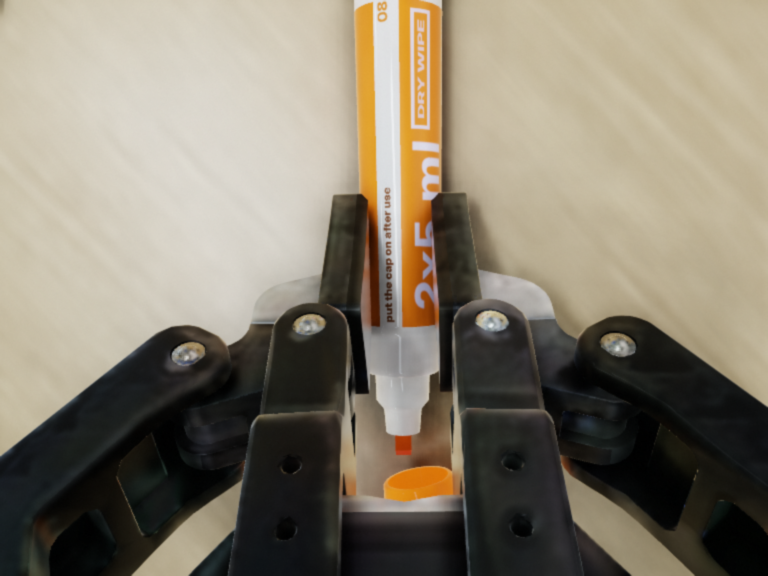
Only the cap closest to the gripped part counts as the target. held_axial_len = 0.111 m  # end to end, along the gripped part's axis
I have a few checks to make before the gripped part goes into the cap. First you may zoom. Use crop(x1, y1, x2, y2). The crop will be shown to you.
crop(300, 300, 490, 490)
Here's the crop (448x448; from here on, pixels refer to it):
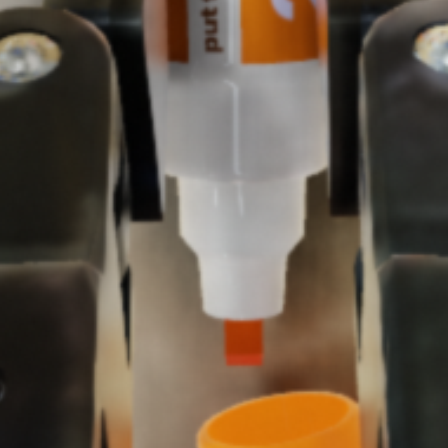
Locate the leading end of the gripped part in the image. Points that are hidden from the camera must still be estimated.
[243, 370]
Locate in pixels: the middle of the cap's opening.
[278, 419]
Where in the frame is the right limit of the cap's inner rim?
[348, 406]
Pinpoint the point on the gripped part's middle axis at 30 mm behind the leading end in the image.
[240, 45]
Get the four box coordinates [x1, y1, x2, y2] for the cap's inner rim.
[209, 394, 348, 446]
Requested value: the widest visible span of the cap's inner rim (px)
142 px
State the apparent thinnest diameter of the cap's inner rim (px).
46 px
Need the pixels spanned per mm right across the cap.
11.1
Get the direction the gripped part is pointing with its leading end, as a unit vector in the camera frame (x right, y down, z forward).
[0.01, 1.00, 0.07]
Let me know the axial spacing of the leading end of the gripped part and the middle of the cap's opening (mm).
4.0 mm
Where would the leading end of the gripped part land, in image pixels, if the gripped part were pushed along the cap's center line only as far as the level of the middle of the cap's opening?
[251, 412]
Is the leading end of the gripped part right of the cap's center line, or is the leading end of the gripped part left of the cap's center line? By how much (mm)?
Left, 2.3 mm
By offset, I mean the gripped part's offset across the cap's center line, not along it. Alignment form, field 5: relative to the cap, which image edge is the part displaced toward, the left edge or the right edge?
Left edge
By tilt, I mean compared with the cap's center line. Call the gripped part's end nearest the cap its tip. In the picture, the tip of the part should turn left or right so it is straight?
right
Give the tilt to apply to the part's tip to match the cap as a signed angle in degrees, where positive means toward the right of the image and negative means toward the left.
+9°
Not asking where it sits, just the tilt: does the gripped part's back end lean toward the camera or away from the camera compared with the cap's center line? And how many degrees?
Toward, 1 degree
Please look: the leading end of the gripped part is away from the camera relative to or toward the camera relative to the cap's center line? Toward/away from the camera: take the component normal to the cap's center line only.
Away
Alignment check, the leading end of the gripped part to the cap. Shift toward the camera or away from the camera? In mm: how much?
Toward, 3.3 mm
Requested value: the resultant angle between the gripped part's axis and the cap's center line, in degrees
9 degrees
